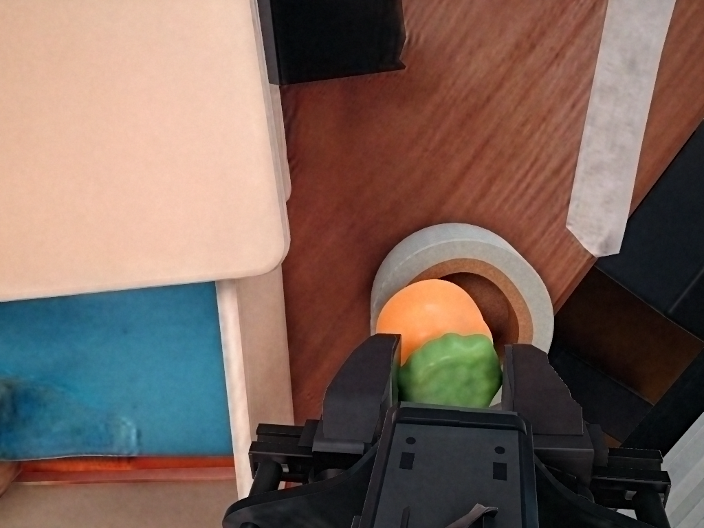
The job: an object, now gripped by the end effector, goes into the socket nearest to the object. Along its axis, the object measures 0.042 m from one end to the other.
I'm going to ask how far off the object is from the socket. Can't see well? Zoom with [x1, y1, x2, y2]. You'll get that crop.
[240, 150, 570, 480]
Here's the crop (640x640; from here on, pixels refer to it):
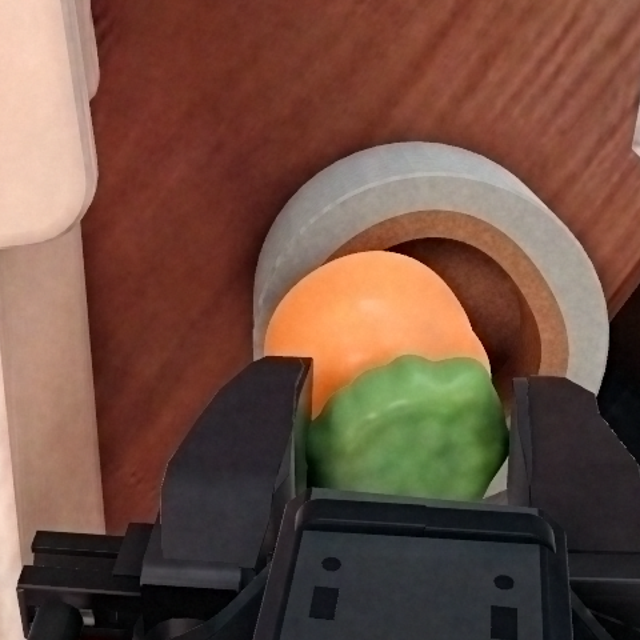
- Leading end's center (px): (370, 348)
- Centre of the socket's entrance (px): (430, 346)
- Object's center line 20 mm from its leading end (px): (389, 400)
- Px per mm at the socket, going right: 5.3
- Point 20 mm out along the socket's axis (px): (445, 384)
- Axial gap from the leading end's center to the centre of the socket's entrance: 8.3 mm
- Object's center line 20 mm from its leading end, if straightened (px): (380, 388)
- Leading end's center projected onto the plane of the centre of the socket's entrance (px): (366, 333)
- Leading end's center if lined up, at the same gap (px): (436, 361)
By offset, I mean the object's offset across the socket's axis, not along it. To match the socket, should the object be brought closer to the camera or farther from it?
Farther
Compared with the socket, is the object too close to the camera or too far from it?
Too close
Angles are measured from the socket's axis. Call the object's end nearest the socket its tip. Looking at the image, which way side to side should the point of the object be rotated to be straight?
Right
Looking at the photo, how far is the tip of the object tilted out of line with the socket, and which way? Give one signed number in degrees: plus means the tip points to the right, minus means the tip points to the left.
-2°
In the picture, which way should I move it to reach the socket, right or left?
right
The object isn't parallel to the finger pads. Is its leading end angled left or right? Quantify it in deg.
10° left
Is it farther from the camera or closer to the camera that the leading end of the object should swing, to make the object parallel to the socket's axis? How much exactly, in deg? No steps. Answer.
7° farther
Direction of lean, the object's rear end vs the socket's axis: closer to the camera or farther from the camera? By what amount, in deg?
7° farther
